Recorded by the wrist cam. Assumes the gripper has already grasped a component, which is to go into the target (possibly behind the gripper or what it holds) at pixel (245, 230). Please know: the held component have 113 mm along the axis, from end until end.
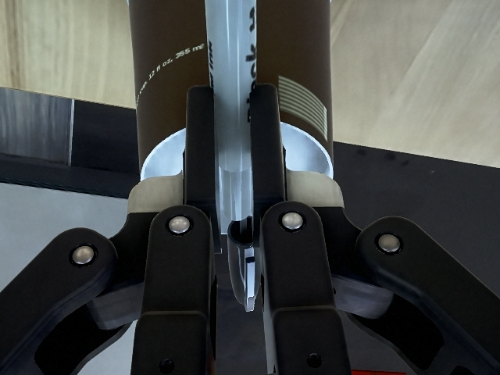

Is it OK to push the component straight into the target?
No. Shift the component 2.9 mm right and 1.4 mm toward the camera. Then push it straight in.
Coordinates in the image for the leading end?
(236, 209)
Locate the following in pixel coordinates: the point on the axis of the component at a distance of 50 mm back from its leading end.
(233, 96)
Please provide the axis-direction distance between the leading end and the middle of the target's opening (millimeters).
10.1 mm
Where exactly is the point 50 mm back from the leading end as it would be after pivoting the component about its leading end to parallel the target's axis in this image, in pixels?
(234, 95)
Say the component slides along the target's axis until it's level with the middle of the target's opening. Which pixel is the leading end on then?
(237, 226)
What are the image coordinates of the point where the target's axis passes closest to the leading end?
(245, 213)
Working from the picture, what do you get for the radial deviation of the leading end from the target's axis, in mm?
3.2 mm
